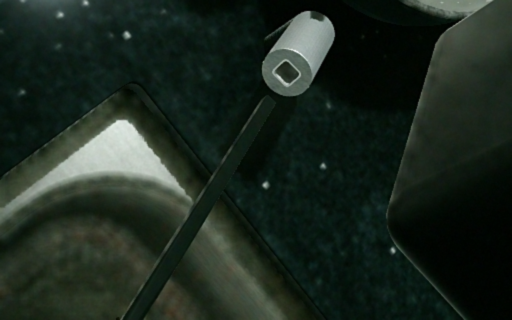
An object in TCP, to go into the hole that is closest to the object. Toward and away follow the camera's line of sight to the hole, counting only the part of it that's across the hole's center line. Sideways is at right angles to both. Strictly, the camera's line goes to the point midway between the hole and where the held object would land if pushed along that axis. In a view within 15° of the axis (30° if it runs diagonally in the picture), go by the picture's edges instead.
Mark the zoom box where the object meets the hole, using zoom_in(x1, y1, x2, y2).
zoom_in(220, 50, 320, 150)
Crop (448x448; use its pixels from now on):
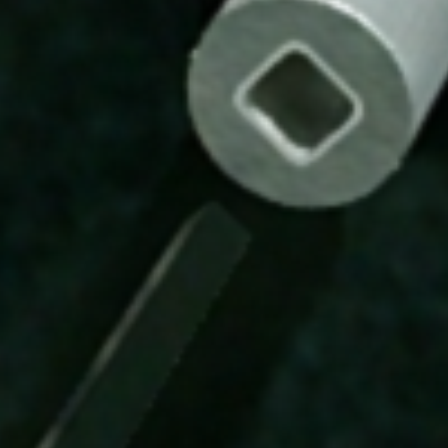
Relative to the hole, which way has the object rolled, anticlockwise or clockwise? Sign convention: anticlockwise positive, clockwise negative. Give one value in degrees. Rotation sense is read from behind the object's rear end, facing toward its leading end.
-1
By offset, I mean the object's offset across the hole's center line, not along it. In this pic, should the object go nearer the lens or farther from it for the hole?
Nearer
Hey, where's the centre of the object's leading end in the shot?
x=218, y=229
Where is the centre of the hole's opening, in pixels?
x=298, y=104
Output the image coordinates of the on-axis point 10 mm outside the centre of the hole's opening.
x=272, y=145
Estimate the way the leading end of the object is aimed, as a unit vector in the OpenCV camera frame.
[0.30, -0.54, 0.79]
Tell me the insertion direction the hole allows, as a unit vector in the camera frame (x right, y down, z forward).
[0.31, -0.55, 0.78]
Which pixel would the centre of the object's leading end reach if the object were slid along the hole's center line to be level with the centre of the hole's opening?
x=281, y=129
